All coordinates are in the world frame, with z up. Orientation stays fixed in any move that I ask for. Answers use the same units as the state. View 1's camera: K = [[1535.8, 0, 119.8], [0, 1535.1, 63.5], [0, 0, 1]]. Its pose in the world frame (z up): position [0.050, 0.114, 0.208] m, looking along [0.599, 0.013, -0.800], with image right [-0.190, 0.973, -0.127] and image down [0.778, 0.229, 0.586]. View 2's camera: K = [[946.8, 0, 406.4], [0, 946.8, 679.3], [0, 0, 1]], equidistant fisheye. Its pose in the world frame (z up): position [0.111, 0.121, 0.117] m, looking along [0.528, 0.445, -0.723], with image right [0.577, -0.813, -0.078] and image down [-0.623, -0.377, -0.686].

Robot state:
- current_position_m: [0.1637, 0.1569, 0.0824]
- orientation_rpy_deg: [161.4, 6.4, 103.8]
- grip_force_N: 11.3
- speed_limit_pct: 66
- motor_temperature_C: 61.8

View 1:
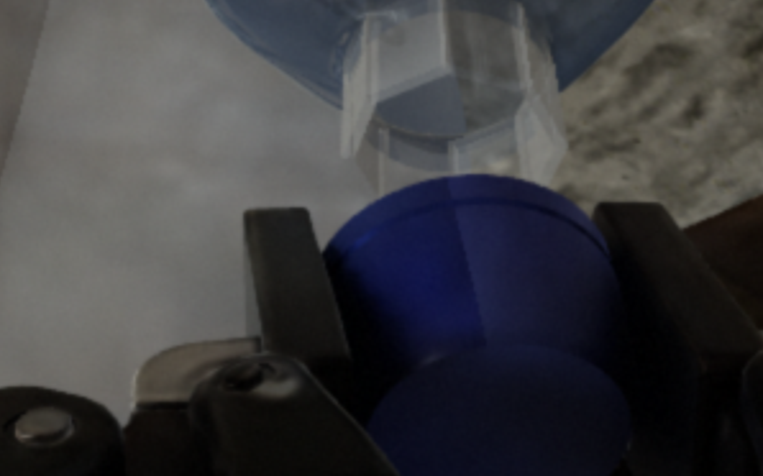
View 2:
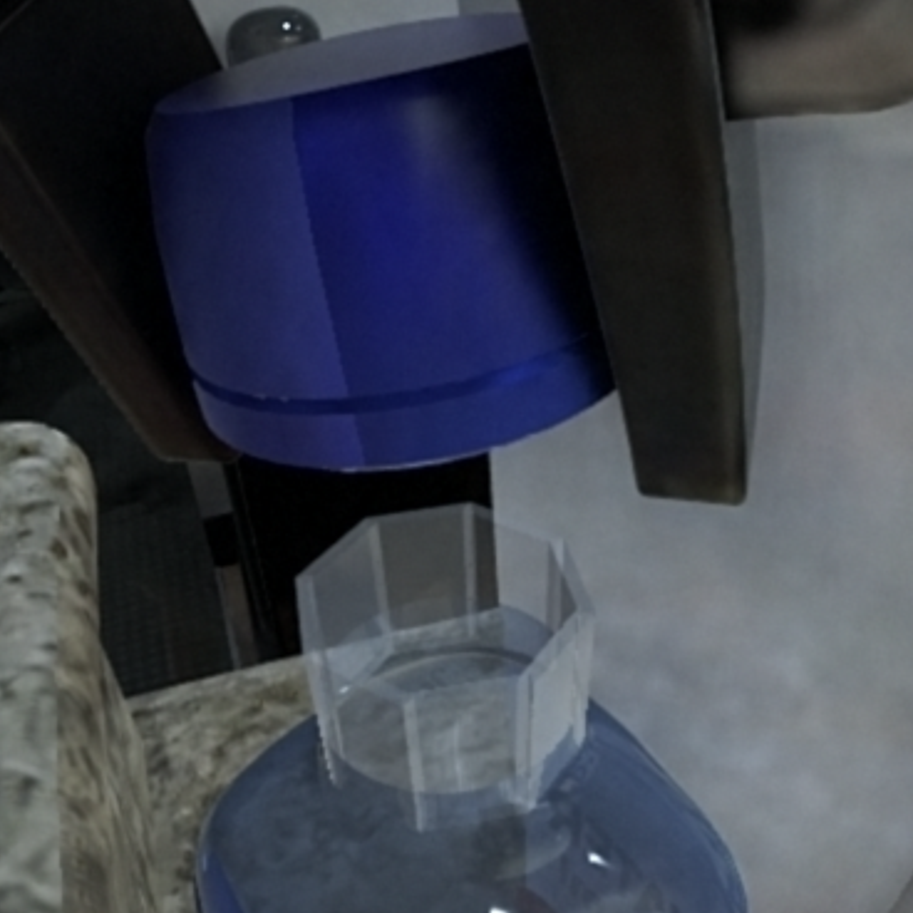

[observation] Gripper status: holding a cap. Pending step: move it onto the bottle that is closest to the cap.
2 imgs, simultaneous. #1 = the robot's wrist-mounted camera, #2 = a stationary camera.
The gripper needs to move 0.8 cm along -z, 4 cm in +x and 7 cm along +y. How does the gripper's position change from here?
[0.0400, 0.0700, -0.0080]

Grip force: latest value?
11.3 N

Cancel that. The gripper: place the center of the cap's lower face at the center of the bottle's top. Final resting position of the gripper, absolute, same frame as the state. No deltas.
[0.1644, 0.1578, 0.0591]
